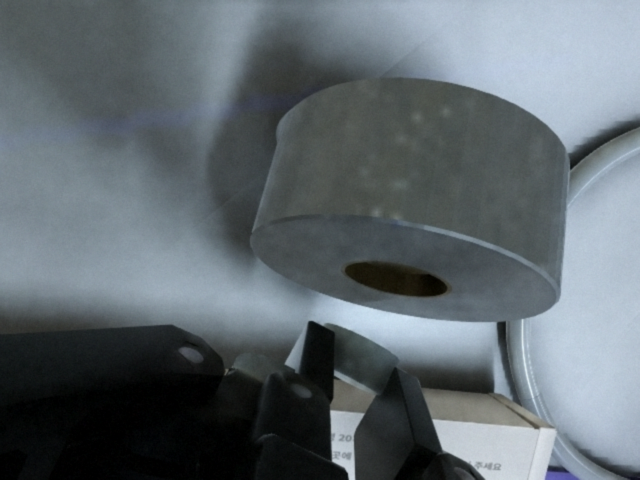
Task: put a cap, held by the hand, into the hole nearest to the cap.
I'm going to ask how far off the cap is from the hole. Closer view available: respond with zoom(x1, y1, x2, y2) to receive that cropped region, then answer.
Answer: zoom(240, 220, 450, 430)
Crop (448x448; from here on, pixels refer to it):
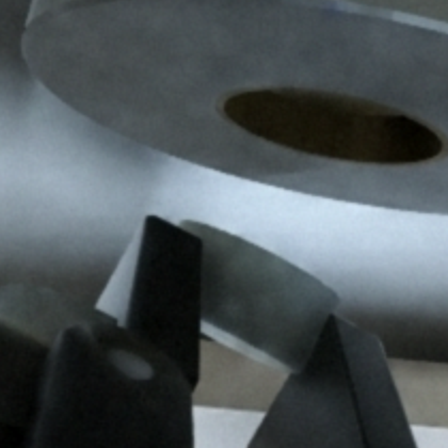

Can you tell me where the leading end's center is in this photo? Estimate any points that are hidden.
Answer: (259, 261)

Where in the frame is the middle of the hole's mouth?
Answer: (330, 129)

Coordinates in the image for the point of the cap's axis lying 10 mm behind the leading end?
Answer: (223, 337)

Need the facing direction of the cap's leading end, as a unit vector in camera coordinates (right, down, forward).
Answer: [0.45, -0.85, 0.28]

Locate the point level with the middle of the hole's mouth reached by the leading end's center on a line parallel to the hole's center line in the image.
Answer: (280, 153)

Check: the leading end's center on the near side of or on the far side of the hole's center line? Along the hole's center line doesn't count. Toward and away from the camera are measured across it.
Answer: Far side

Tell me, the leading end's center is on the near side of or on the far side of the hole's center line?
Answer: Far side

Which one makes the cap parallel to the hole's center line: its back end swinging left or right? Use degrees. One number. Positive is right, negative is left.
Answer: 14.0

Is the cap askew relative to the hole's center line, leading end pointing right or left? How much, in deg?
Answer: 14.0° right
